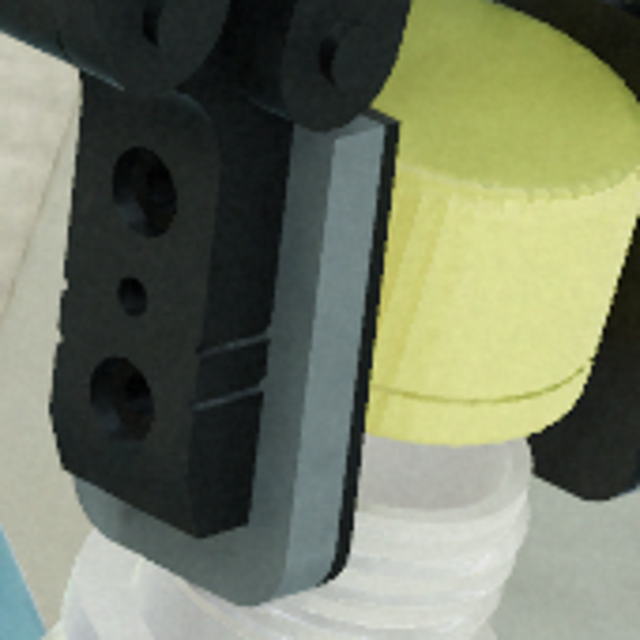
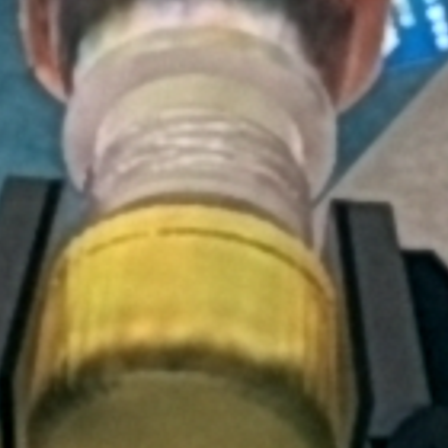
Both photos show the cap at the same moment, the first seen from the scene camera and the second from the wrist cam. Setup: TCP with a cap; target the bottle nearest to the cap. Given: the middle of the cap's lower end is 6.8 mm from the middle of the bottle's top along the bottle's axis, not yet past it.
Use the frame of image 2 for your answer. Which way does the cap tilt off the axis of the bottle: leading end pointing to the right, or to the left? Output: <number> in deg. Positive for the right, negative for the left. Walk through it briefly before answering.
Leading end at [190, 303]
10 mm back along its center line: [186, 377]
If it were straight, that would be at [187, 379]
The difference has a component of 1.5 px to the left
At about 9.8 px/mm, that's 1.5 / 9.8 = 0.2 mm
Its rear end leans asin(0.2 / 10) = 1° that way, so its leading end points to the right
So: 1
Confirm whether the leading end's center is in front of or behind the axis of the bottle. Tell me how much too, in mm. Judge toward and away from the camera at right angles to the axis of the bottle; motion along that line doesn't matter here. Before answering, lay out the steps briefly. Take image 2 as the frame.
Image 2: leading end at [190, 303], bottle at [194, 268]
Image 1: leading end at [377, 330], bottle at [369, 421]
Let g be the gap along the axis, d the offset away from image 2's camera, and s the offset to the right in image 2
s ≈ -0.2 mm
In image 2 it looks 3.8 mm out along the axis: 0.76 g + 0.65 d = 3.8
In image 1 it looks 6.3 mm out along the axis: 0.86 g - 0.29 d + 0.42 s = 6.3
Solving: g = 6.7 mm, d = -2.0 mm
So: 2.0 mm in front
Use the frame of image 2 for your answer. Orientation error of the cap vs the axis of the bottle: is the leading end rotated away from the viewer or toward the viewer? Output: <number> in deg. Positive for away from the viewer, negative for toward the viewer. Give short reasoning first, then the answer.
If it were straight, the cap would be seen about 51° from end-on
It's seen about 49° from end-on
Its rear end leans 51 - 49 = 2° toward the viewer, so its leading end points away from the viewer
So: 2
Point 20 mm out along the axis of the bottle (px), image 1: [452, 196]
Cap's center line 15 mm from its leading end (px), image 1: [431, 157]
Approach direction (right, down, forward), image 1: [-0.30, 0.82, 0.50]
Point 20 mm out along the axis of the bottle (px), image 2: [187, 416]
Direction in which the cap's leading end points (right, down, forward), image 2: [0.01, -0.67, 0.74]
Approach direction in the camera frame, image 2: [0.00, -0.70, 0.71]
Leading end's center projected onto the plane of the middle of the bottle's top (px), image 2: [193, 256]
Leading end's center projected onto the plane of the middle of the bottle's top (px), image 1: [350, 406]
